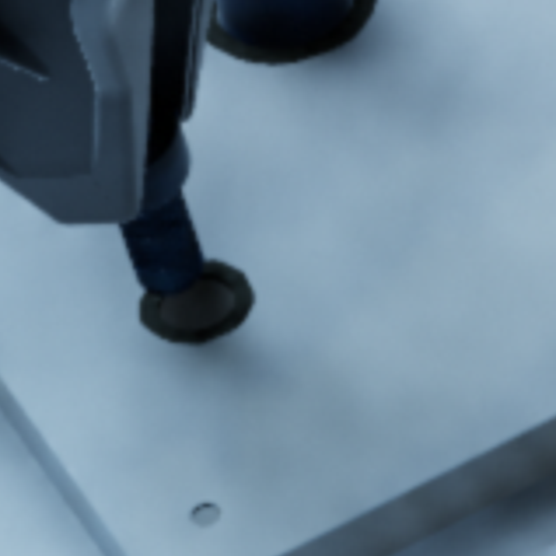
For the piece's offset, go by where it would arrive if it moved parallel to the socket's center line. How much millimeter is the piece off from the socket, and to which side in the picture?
2.0 mm to the left
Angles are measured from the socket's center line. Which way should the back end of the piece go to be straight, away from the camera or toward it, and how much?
Away from the camera, 8 degrees.
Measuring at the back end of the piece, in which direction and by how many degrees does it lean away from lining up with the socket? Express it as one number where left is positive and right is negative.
+3°
